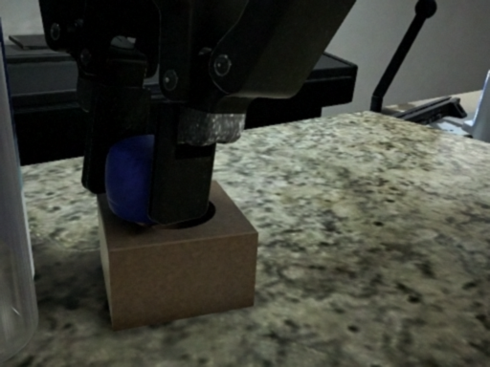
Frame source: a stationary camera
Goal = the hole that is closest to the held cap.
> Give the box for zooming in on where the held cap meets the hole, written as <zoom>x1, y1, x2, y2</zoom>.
<zoom>0, 80, 260, 340</zoom>
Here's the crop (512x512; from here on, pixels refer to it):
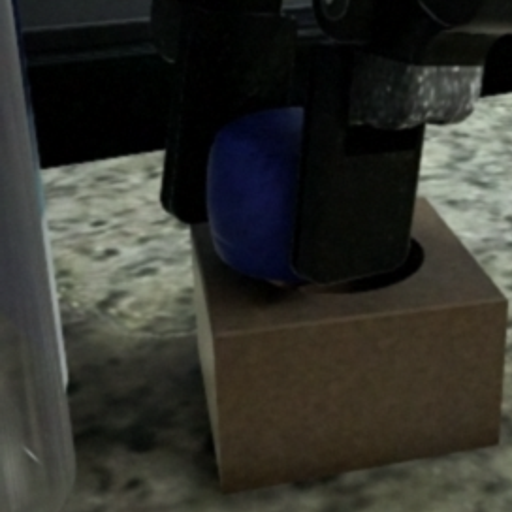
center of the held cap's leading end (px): [300, 247]
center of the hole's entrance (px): [338, 254]
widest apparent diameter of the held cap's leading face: 166 px
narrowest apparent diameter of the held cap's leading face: 71 px
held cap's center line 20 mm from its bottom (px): [297, 143]
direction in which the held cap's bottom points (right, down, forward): [-0.04, 0.92, 0.39]
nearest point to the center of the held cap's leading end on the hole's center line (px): [338, 240]
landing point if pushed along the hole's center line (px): [301, 260]

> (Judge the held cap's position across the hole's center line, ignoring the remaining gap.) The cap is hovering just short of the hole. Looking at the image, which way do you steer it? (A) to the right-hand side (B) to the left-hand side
A

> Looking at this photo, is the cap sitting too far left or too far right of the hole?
It's sitting too far left.

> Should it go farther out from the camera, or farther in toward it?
Farther out from the camera, 2.5 mm.

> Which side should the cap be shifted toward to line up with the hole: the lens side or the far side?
the far side
